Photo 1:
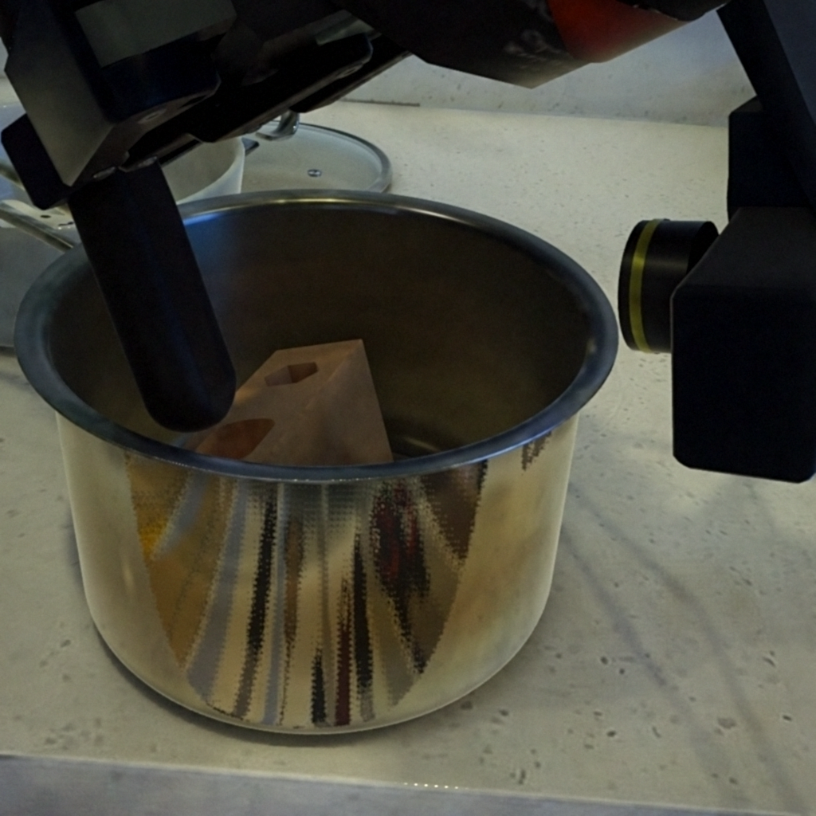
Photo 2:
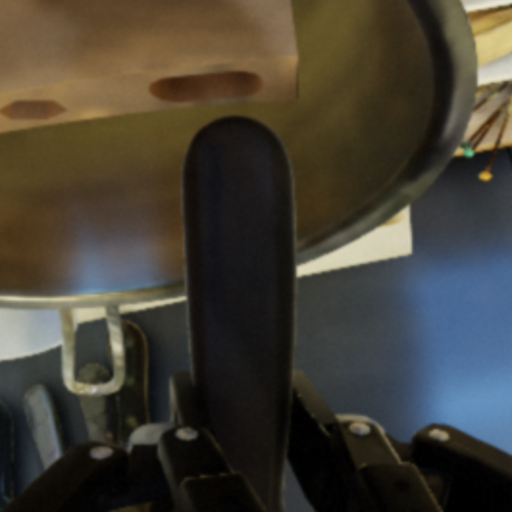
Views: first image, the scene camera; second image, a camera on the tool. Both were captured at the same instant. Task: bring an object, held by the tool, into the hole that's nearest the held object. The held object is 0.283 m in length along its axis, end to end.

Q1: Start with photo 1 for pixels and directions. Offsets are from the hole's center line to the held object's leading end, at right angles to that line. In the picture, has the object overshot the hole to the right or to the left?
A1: It has overshot to the left.
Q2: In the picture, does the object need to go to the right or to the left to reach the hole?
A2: It needs to go to the right.
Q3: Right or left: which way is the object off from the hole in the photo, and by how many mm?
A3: Left, 6 mm
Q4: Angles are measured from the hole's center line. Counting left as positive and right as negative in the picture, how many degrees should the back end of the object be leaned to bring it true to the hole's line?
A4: -3°
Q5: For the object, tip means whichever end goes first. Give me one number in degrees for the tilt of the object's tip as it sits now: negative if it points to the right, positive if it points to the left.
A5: -3°
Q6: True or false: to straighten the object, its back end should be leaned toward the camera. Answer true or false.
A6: true
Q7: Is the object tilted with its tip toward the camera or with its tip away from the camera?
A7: It's tilted 3° with its tip toward the camera.
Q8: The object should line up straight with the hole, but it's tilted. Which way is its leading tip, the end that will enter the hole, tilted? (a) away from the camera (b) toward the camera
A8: b
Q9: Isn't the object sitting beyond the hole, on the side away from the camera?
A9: No
